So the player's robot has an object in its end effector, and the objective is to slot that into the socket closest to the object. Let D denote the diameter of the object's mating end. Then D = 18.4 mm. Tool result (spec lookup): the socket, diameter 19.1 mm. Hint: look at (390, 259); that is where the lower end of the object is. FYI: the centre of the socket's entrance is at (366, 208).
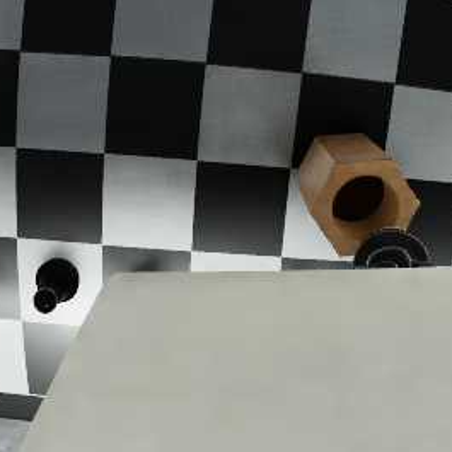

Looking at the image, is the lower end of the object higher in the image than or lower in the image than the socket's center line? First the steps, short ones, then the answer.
Leading end at (390, 259), socket at (366, 208)
Gap along the axis ≈ 25.6 mm
Pushed straight in, it lands at (369, 227)
Its miss has a component of 18.9 px down in the image
Scale that way ≈ 3.43 px/mm
Offset = 18.9 / 3.43 = 5.5 mm
Final answer: Lower

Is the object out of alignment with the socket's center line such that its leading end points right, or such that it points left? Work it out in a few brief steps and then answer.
Leading end at (390, 259)
10 mm back along its center line: (392, 278)
If it were straight, that would be at (401, 274)
The difference has a component of 8.9 px left
At about 4.25 px/mm, that's 8.9 / 4.25 = 2.1 mm
Its rear end leans asin(2.1 / 10) = 12° that way, so its leading end points right
Final answer: Right
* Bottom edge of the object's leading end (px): (390, 291)
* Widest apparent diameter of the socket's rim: 69 px
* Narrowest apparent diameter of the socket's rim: 64 px
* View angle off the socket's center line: 20°
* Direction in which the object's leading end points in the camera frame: [-0.01, -0.37, 0.93]
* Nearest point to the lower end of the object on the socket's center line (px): (387, 238)
